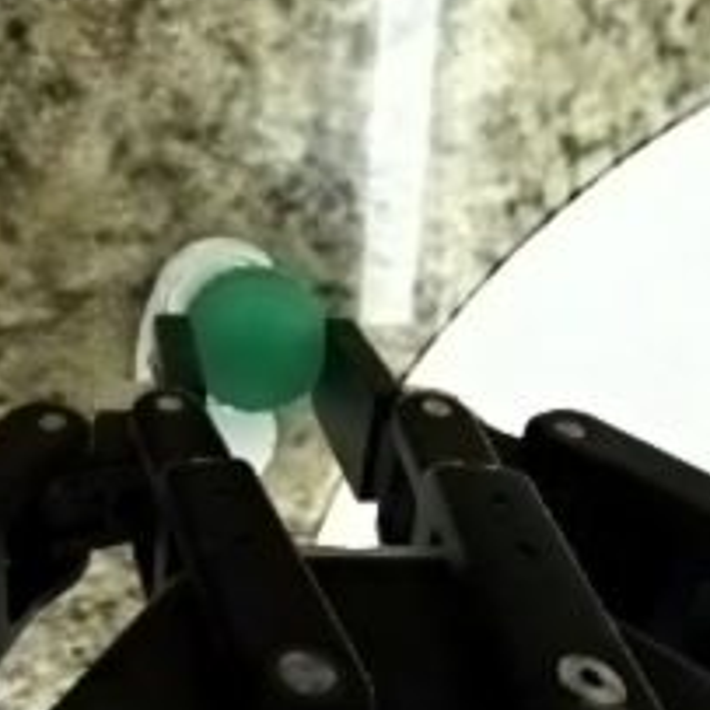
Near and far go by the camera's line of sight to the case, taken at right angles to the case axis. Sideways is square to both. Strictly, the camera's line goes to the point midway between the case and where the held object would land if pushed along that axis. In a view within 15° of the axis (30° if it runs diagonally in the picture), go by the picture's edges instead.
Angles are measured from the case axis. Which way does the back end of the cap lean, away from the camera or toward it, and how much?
Toward the camera, 6 degrees.

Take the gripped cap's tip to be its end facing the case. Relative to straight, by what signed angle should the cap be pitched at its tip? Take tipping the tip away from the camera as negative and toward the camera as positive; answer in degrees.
+6°

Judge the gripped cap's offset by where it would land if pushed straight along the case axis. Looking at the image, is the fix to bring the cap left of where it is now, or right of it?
The fix is to bring it left.

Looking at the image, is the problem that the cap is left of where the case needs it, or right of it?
It's right of it.

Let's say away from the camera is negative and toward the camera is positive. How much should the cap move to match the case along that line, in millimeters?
+5.2 mm

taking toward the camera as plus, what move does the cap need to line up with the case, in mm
+5.2 mm

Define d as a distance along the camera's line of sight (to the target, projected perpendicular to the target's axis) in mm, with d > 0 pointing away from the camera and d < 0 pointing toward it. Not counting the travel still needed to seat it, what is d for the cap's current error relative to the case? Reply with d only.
5.2
